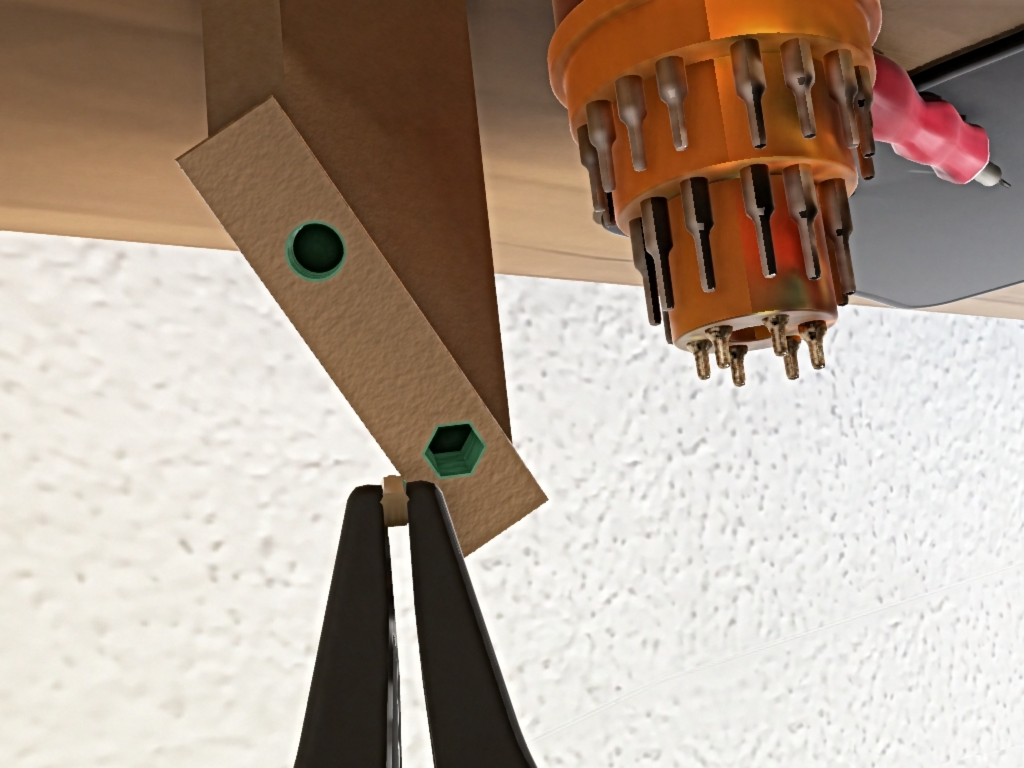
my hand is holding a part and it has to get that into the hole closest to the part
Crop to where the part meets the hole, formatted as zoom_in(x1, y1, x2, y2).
zoom_in(230, 300, 540, 610)
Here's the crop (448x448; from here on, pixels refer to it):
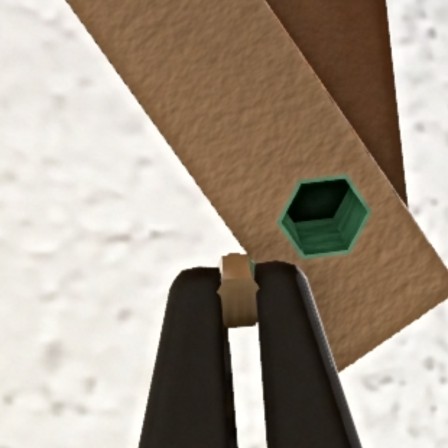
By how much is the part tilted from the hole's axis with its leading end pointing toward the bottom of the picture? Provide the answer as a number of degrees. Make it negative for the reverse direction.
+7.5
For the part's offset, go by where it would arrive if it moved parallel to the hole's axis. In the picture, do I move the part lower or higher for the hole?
Move it higher in the picture.
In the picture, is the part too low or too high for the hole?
It's too low in the picture.
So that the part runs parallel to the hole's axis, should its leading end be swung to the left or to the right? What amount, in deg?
Left, 1.1°
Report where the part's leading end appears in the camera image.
[234, 261]
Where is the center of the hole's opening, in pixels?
[324, 216]
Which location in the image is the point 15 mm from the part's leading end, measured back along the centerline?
[236, 281]
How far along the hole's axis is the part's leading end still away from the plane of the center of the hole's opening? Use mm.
Unclear from nearly end-on: roughly 0 to 9 mm. A look from the side would settle it.
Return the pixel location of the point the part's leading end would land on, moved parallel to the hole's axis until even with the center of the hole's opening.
[232, 248]
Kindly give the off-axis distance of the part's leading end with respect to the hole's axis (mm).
8.9 mm
